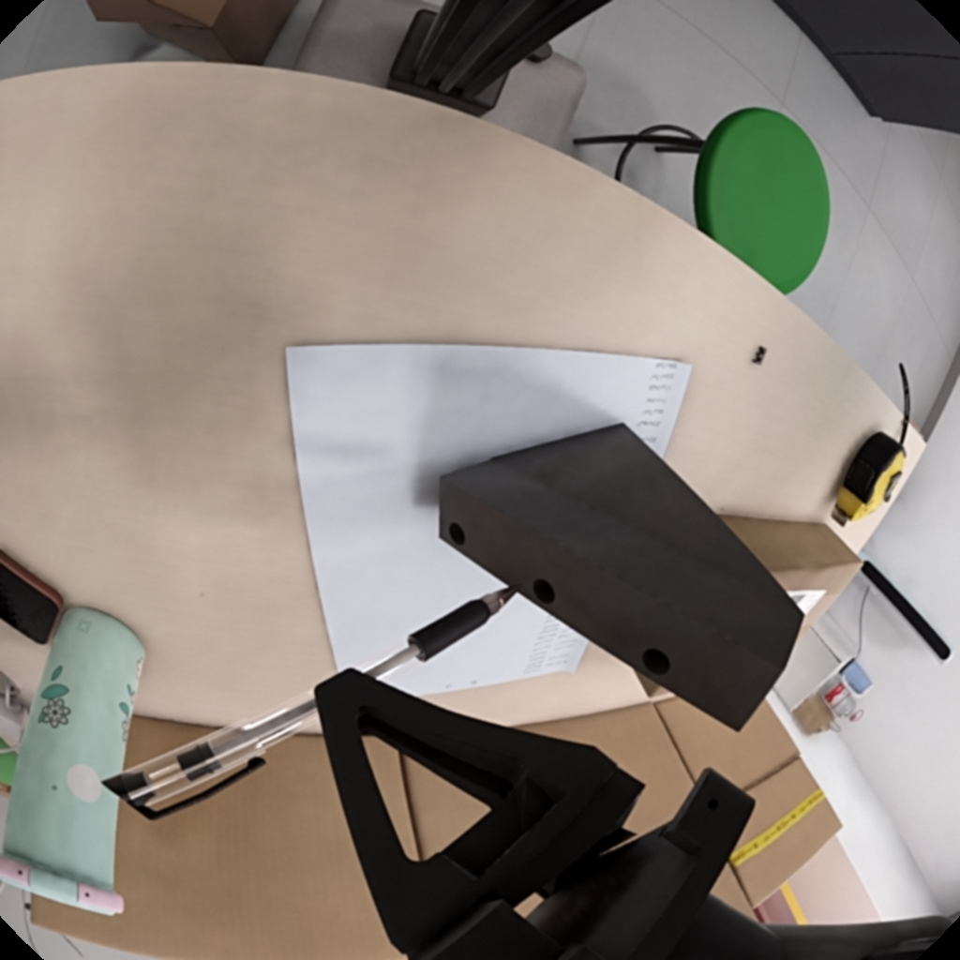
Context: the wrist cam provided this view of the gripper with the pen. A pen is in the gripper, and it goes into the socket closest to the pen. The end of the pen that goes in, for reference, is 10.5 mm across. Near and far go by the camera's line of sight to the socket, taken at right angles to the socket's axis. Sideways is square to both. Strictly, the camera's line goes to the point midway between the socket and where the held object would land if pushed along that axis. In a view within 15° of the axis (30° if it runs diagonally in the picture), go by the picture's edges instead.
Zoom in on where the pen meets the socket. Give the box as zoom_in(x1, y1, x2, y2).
zoom_in(430, 510, 560, 640)
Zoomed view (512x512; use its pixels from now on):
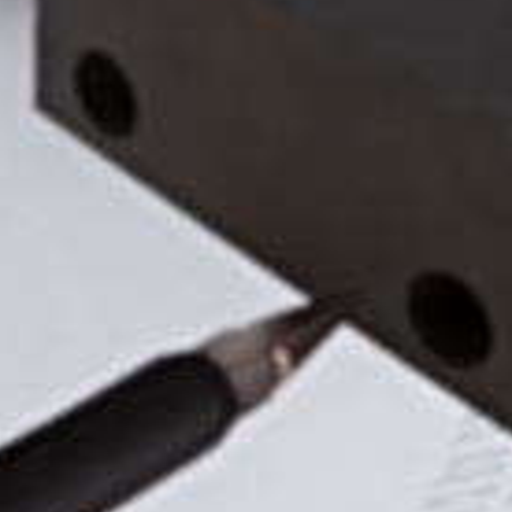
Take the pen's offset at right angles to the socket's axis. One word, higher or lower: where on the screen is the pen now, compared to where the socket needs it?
higher
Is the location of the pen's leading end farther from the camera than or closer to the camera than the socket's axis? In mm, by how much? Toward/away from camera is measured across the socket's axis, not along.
Farther, 0.3 mm
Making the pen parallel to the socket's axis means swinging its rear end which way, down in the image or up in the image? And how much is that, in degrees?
Up, 1 degree
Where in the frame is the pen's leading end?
[363, 291]
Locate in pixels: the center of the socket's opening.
[449, 320]
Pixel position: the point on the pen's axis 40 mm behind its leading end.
[62, 478]
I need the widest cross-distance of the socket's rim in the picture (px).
112 px
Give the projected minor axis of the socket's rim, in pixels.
73 px
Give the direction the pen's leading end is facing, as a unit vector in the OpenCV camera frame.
[0.72, -0.28, 0.64]
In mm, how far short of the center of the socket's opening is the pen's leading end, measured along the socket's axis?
7.2 mm
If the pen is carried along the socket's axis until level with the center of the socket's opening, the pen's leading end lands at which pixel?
[409, 263]
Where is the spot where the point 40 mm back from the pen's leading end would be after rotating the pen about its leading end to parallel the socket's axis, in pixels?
[56, 472]
